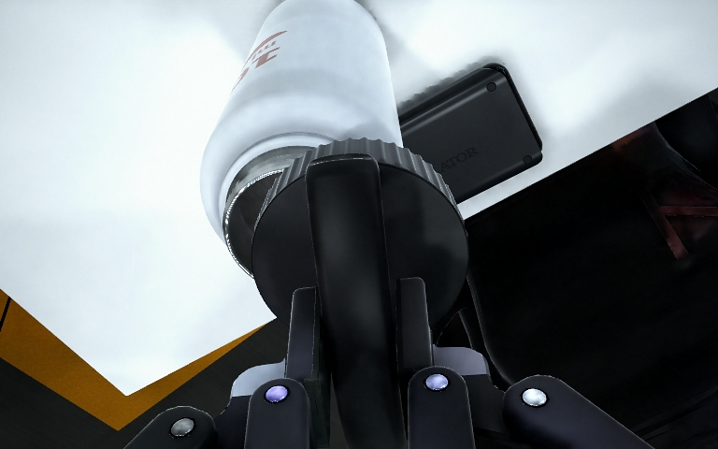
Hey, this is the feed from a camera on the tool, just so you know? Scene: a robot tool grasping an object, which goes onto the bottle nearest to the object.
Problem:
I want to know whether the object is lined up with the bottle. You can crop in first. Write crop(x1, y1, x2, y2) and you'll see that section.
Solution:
crop(190, 0, 620, 430)
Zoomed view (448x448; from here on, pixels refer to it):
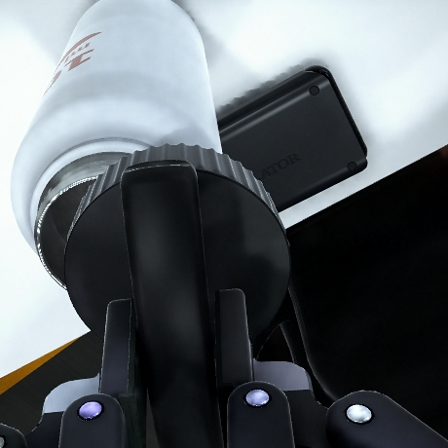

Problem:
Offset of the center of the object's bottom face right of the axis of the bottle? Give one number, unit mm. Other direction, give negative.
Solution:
21.9

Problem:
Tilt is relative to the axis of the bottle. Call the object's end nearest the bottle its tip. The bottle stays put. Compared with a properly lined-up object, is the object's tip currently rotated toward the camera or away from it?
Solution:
The tip is rotated 4.3° away from the camera.

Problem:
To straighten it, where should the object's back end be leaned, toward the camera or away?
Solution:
It should be leaned away from the camera.

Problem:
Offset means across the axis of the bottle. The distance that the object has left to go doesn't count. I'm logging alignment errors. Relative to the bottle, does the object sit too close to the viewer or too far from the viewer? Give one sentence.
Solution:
It sits too close to the viewer.

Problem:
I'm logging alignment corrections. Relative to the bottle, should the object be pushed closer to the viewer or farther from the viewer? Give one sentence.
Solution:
It should be pushed farther from the viewer.

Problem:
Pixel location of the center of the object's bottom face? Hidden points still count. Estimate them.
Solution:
(176, 240)

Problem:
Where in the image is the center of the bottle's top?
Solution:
(113, 244)

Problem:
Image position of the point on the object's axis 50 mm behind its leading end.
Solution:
(179, 328)

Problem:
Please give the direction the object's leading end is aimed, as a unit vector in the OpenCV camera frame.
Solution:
[-0.01, -0.46, 0.89]

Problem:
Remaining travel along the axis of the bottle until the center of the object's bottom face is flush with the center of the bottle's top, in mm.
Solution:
20.5 mm

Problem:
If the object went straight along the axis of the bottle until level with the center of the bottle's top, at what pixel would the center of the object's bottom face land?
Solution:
(175, 210)
